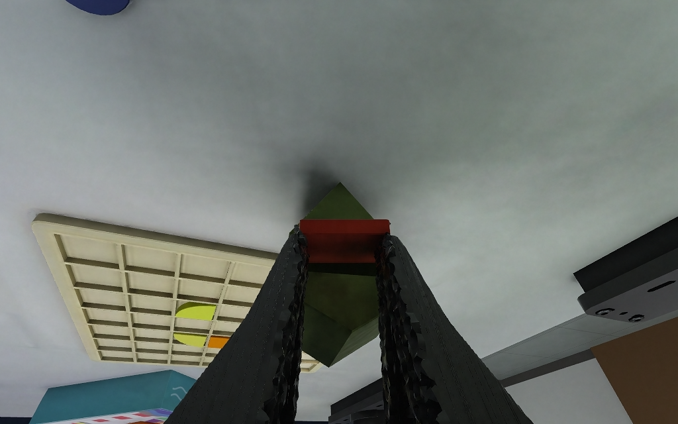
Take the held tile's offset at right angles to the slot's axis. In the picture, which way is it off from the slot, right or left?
left

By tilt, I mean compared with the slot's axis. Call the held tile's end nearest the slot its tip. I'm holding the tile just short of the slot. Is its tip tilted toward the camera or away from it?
Away from the camera.

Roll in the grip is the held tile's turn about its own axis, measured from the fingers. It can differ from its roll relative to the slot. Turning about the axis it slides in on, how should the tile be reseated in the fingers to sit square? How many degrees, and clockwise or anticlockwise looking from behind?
2 degrees clockwise

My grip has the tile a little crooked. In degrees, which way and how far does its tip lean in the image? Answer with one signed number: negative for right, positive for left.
-4°

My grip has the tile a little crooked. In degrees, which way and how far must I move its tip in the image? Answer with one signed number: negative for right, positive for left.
4°

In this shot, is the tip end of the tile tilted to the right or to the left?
It's tilted to the right.

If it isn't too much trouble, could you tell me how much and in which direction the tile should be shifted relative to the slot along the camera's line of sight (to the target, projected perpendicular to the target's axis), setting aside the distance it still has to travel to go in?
2.7 mm away from the camera
